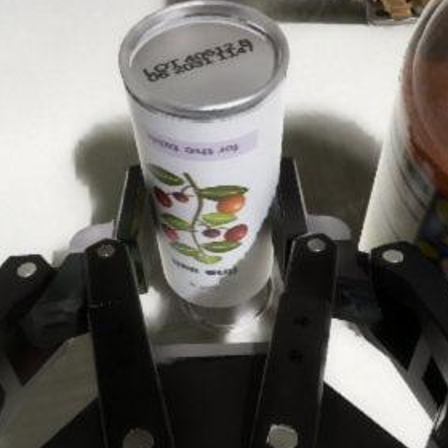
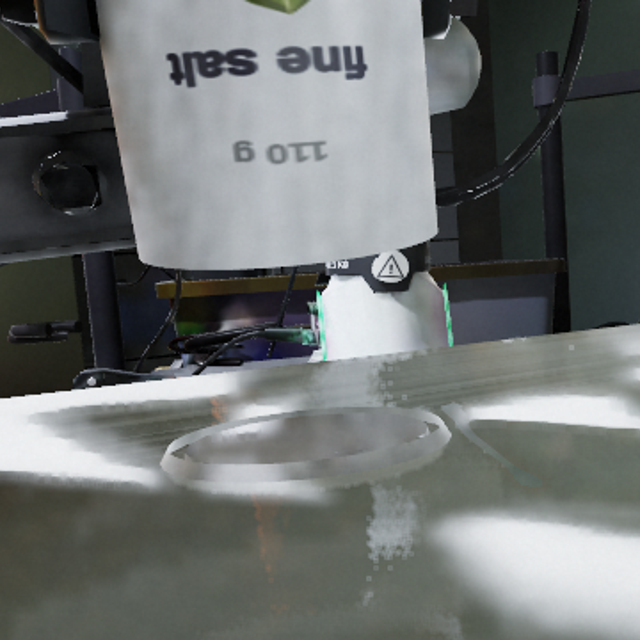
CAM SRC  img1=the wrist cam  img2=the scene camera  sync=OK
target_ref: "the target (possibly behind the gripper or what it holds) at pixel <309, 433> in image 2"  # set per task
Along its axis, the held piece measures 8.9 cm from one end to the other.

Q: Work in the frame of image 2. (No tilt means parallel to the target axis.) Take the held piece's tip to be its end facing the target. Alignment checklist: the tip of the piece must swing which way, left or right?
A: left

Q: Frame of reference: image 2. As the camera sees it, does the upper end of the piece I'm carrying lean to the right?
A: No

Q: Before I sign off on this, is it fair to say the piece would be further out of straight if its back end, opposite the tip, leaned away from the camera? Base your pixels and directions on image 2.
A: No

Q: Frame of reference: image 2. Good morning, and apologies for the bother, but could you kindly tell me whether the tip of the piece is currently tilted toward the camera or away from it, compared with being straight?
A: Away
